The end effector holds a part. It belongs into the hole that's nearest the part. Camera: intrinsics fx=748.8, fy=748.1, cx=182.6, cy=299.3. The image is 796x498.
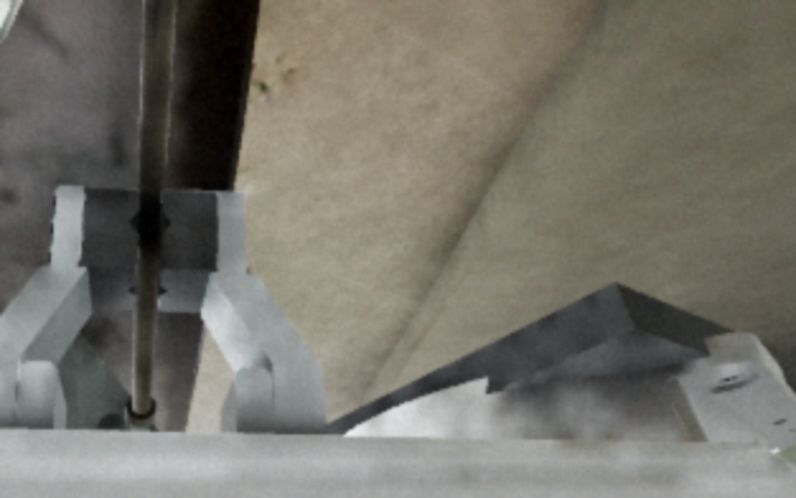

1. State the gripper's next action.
Tilt the part's rear end 9.0° closer to the camera, pivoting on its leading end. Shift the part 6.9 mm left and 3.4 mm closer to the camera. Then slide it straight in.
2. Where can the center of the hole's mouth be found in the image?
[113, 429]
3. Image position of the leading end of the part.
[140, 414]
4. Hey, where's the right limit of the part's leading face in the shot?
[156, 414]
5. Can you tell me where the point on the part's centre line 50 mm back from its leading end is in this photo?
[146, 293]
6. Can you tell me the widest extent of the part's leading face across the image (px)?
30 px
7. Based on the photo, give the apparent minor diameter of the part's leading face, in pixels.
26 px
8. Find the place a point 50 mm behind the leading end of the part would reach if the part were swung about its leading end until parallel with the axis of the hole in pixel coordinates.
[147, 325]
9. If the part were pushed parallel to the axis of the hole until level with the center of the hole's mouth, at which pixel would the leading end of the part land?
[140, 417]
